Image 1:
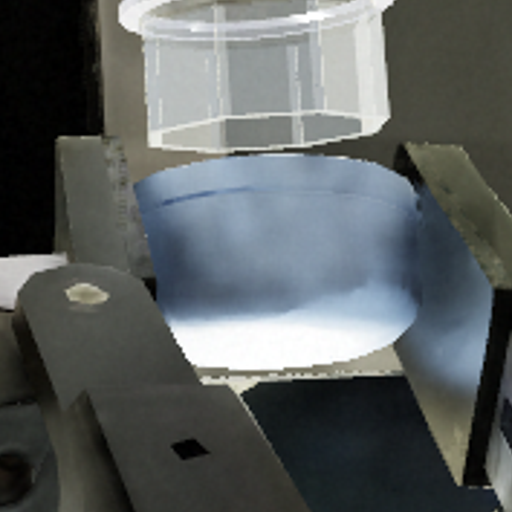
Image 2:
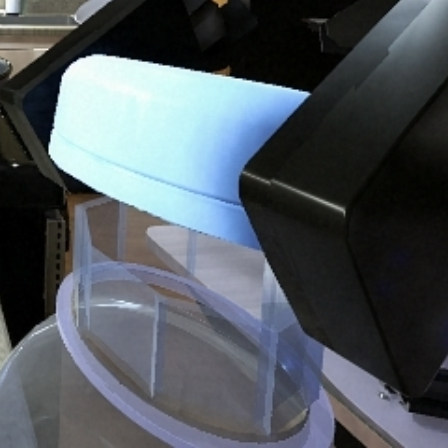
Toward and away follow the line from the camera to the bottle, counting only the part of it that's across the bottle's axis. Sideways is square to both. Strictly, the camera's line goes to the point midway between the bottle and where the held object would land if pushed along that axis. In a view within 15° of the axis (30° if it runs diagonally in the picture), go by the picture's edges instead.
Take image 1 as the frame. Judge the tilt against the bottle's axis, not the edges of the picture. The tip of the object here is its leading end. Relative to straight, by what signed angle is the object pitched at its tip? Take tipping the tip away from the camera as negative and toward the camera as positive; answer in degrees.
-12.5°
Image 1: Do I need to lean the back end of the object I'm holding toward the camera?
No.
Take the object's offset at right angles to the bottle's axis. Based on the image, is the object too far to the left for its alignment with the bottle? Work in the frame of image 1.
Yes
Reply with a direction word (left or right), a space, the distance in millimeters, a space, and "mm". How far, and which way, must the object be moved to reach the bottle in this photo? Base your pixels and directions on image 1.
right 0.9 mm
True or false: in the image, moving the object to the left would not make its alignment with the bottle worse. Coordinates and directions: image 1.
False
